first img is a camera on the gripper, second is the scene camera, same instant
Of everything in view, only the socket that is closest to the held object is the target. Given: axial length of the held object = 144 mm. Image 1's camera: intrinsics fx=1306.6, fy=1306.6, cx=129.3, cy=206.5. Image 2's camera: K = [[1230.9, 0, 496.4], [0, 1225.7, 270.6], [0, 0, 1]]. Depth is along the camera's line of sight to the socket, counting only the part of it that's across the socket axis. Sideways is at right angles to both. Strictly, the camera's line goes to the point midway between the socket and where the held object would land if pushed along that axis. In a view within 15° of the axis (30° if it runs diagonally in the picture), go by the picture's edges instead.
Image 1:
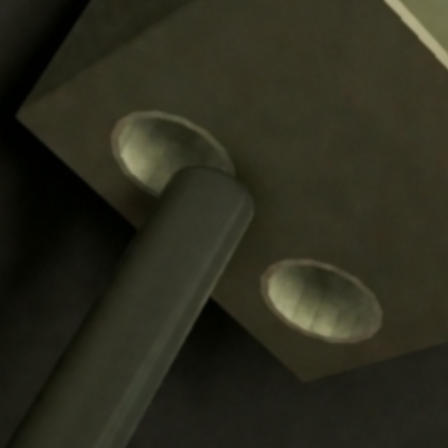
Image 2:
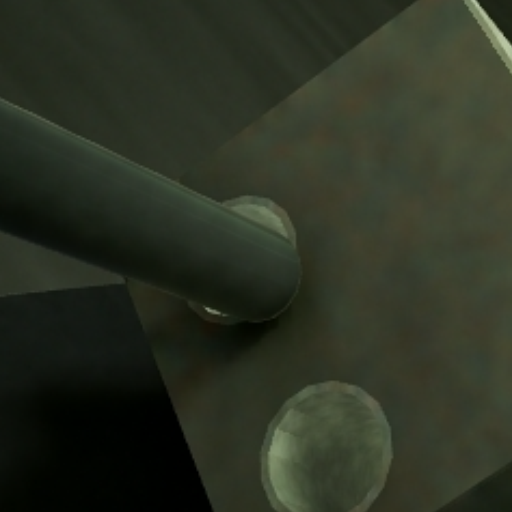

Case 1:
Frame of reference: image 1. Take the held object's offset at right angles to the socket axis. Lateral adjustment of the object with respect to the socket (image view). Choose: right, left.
Left
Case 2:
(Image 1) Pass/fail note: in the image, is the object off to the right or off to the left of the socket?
Off to the right
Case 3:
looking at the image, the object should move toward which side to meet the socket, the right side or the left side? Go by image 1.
the left side
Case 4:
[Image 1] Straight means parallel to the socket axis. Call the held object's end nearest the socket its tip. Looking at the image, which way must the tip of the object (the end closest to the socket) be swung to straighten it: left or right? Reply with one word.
left
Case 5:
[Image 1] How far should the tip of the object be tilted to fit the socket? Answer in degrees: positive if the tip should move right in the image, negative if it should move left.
-3°
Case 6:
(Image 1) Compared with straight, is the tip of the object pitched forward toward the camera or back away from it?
The tip is pitched forward toward the camera.
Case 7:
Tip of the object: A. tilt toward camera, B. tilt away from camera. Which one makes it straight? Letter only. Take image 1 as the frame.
B
